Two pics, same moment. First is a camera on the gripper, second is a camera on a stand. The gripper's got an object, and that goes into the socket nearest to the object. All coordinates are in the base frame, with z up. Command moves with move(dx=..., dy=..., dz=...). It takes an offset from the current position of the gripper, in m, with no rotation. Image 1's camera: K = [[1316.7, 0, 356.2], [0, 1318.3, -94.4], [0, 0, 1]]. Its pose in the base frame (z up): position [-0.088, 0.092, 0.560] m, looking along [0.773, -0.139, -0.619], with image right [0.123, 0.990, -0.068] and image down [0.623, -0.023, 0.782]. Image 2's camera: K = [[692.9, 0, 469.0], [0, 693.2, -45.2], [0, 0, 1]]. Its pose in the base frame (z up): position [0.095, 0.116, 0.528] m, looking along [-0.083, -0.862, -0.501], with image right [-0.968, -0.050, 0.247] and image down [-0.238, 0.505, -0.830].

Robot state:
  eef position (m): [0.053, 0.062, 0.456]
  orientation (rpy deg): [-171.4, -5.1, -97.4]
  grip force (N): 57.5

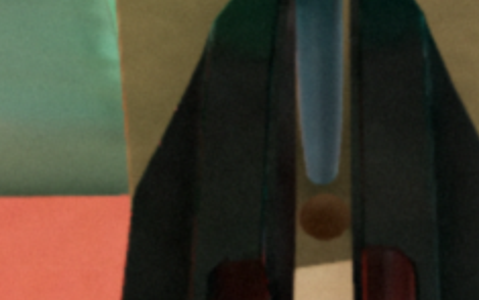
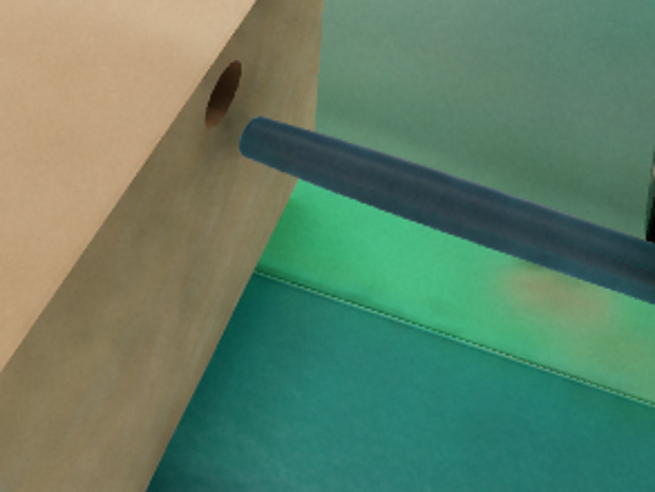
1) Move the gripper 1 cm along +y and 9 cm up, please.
move(dx=0.000, dy=0.010, dz=0.090)
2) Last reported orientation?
[-171.4, -5.1, -97.4]
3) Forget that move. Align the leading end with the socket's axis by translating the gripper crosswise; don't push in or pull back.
move(dx=0.000, dy=0.001, dz=0.006)
